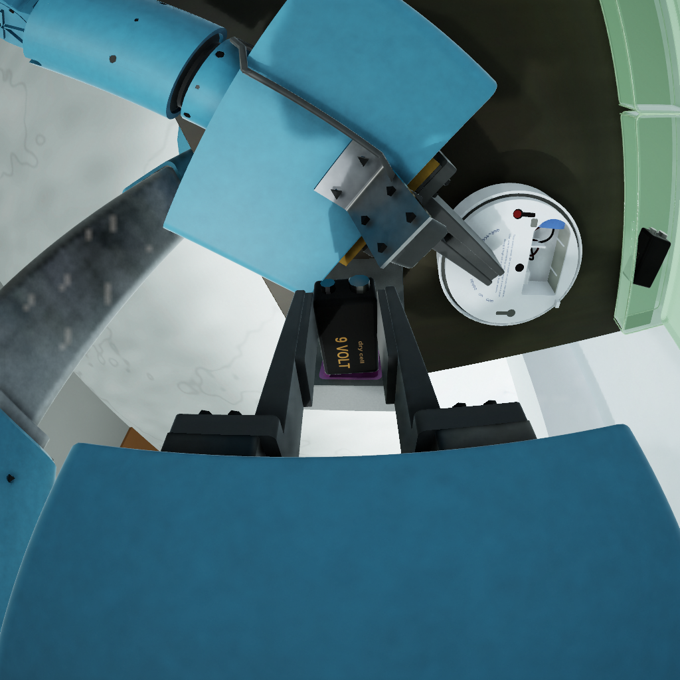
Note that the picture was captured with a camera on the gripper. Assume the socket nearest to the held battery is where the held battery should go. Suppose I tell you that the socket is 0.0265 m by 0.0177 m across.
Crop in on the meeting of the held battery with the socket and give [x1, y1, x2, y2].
[270, 250, 420, 400]
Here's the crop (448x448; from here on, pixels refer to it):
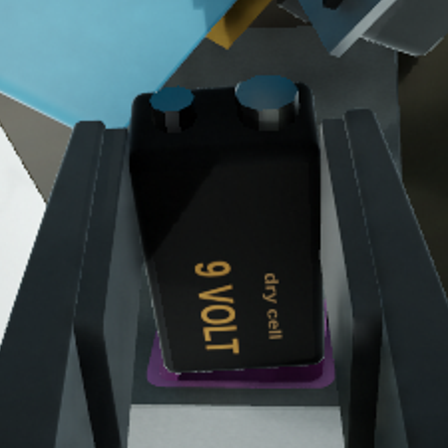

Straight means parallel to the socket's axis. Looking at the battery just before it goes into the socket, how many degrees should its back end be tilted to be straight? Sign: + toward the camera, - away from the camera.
-3.5°

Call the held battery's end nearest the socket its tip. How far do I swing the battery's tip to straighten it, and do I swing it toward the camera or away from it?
3.5°, toward the camera

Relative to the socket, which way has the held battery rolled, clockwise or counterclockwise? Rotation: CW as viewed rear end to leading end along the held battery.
Counterclockwise

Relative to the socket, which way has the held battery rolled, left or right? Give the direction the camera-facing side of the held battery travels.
Right

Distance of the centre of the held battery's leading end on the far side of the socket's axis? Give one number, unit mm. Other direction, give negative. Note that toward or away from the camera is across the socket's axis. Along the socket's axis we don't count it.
0

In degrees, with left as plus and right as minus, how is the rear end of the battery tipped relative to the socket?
-1.5°

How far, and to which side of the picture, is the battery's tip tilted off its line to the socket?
1.5° to the left

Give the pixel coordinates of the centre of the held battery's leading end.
x=243, y=335

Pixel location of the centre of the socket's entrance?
x=244, y=341

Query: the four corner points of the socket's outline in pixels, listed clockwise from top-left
x=173, y=304, x=327, y=304, x=322, y=382, x=156, y=380

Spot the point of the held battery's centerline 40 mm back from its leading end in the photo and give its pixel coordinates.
x=223, y=142

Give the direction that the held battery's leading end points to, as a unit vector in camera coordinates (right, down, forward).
[0.09, 0.71, 0.70]

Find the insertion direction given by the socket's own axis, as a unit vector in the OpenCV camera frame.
[0.12, 0.74, 0.66]

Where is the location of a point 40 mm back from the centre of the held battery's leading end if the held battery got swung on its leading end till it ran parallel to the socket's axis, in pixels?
x=214, y=133

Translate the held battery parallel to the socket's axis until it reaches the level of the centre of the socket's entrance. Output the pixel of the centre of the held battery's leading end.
x=244, y=341

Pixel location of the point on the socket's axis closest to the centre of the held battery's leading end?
x=243, y=335
